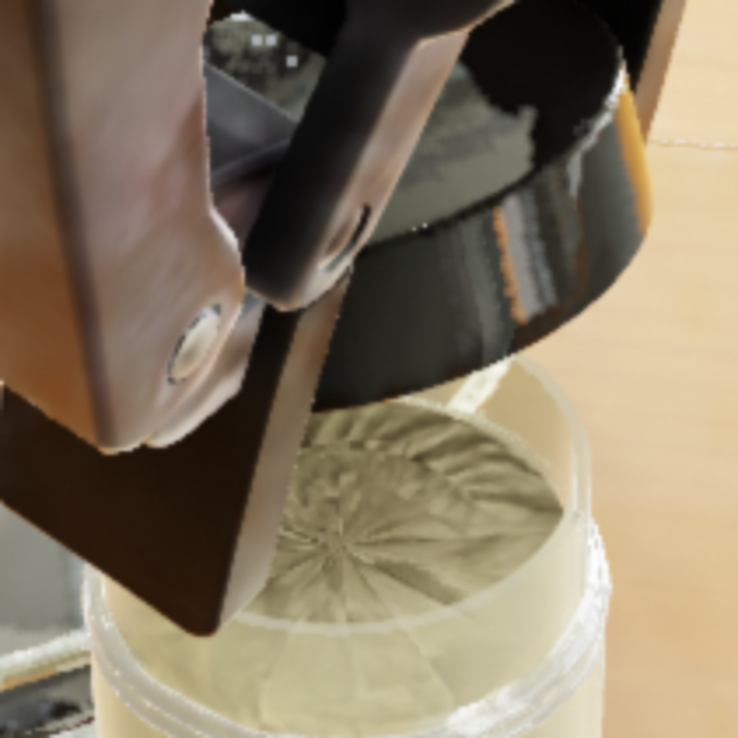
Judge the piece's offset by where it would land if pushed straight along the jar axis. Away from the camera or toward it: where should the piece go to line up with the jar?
Away from it

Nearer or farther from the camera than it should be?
nearer

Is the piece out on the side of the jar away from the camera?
No

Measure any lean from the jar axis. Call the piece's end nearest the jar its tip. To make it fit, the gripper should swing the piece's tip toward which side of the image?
Left

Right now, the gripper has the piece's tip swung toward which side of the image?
Right

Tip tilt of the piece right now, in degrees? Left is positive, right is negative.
-11.7°

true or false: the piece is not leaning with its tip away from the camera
true

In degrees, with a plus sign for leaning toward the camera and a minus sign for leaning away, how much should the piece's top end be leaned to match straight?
+8.8°

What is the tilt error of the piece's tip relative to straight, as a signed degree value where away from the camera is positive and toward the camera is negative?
-8.8°

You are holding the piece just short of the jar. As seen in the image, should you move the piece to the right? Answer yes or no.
No

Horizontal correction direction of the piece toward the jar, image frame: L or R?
L

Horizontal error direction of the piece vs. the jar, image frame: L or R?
R
